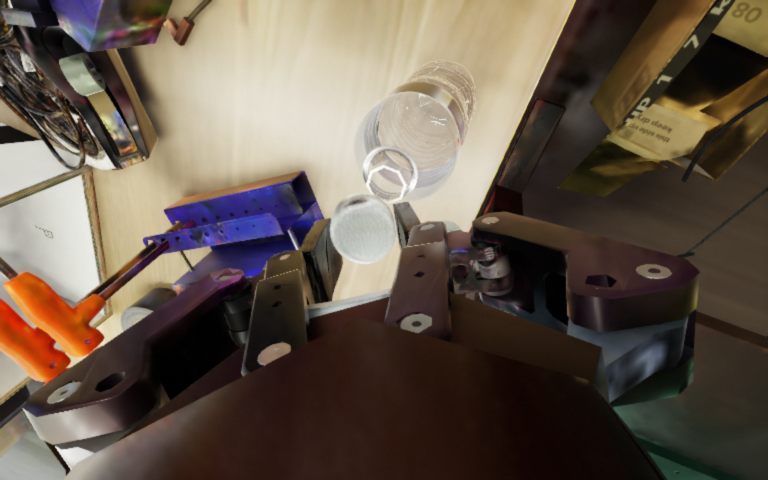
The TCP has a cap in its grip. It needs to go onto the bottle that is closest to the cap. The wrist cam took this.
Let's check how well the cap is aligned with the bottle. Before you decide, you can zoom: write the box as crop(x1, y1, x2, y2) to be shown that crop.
crop(290, 130, 440, 280)
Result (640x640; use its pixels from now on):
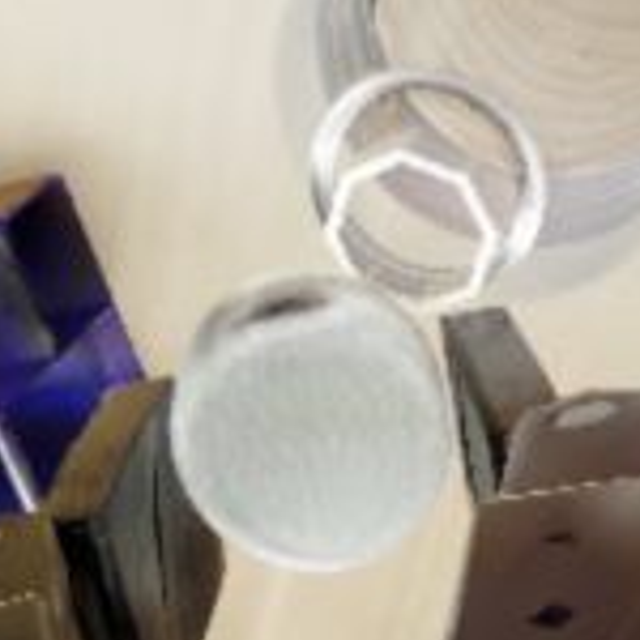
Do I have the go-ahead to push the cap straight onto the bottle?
No. Swing the cap's tail end 16 degrees to the left and 12 degrees toward the bottom of the picture, pivoting on its leading end. Shift the cap 2.0 mm to the left. Then guide it straight on.
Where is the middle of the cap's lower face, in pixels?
(311,400)
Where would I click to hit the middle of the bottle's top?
(409,235)
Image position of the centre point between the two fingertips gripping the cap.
(326,441)
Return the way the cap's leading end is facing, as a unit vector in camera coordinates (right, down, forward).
[-0.02, -0.33, 0.94]
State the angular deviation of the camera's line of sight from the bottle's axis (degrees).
28
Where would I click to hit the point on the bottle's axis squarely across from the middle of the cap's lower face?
(292,412)
